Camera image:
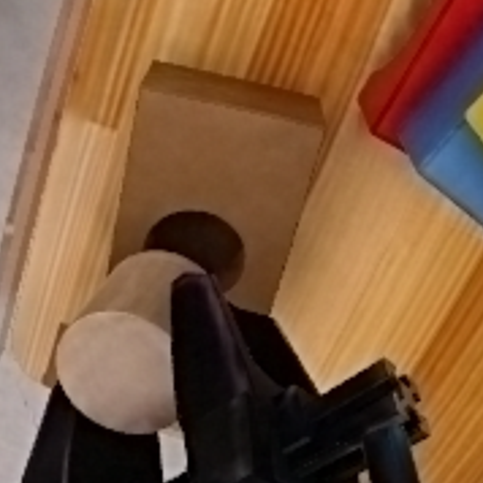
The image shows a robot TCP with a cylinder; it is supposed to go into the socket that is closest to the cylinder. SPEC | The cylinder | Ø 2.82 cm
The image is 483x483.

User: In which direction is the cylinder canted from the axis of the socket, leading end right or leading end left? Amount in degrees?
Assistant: right, 9°
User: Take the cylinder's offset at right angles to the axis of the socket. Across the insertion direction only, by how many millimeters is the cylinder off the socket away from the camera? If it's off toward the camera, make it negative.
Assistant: -7.7 mm
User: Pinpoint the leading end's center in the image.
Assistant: (163, 307)
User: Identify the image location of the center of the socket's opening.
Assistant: (193, 257)
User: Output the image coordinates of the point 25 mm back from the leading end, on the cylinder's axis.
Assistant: (129, 363)
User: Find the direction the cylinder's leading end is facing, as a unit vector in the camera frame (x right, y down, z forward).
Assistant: [0.30, -0.40, 0.86]
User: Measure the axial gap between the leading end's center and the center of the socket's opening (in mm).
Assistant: 38.7 mm
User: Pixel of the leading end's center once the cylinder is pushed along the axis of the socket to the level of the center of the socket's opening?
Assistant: (180, 229)
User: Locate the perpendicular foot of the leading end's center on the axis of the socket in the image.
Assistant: (179, 338)
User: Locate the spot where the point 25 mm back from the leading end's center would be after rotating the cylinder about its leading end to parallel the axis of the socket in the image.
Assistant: (148, 374)
